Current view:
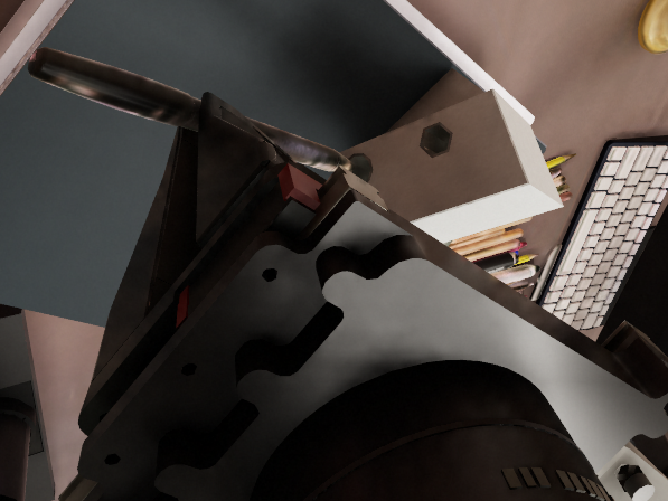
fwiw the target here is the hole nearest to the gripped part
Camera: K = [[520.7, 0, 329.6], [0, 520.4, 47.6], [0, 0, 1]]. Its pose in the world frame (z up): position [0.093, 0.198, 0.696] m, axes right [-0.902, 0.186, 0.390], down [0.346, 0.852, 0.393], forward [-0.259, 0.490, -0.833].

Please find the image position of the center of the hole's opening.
(357, 170)
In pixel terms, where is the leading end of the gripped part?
(351, 167)
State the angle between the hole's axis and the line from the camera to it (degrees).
33°
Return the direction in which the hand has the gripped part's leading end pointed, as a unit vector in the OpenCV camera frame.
[0.55, 0.35, 0.76]
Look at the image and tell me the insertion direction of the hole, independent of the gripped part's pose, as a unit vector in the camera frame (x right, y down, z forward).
[0.55, 0.37, 0.74]
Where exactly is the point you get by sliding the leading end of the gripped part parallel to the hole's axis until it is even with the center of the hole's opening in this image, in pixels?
(354, 168)
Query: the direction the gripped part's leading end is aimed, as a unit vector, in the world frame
[-0.57, 0.77, -0.28]
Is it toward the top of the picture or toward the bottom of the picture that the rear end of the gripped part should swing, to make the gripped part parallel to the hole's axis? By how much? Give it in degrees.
up, 1°
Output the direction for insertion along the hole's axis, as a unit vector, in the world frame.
[-0.56, 0.78, -0.26]
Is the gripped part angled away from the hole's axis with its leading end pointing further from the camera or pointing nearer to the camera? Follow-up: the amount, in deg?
further, 1°
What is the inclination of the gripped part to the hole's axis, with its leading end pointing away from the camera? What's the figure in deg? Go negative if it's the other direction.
1
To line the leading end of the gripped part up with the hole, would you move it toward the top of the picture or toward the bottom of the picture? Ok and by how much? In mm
down, 0.5 mm
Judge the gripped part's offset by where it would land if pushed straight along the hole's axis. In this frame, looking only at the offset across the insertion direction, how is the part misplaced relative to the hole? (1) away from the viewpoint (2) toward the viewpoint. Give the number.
1
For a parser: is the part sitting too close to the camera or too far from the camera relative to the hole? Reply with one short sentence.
It is too far from the camera.
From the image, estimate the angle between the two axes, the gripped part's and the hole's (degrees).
2°
